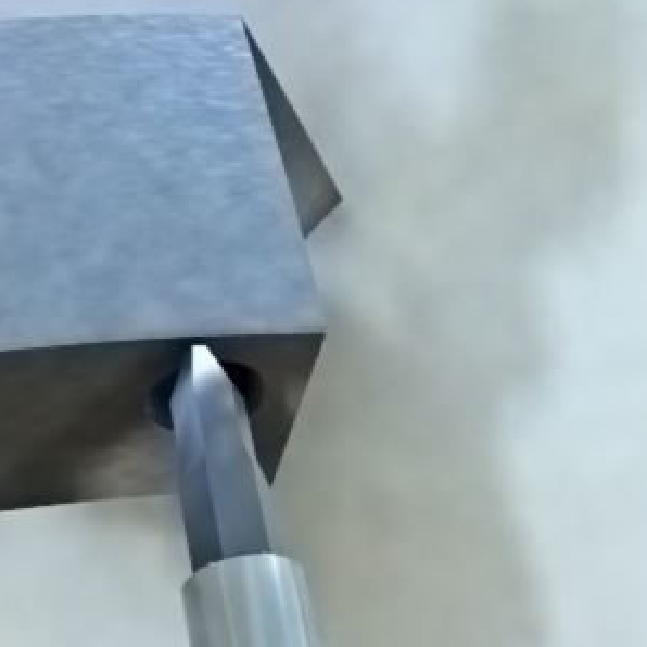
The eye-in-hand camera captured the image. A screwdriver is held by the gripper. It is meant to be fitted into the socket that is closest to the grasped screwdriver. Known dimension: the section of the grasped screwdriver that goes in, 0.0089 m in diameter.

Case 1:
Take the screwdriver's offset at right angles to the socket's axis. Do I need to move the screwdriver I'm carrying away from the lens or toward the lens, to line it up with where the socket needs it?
I need to move it away from the lens.
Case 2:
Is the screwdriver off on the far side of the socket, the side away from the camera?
No
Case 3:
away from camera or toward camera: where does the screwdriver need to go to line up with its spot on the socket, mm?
away from camera, 8.5 mm
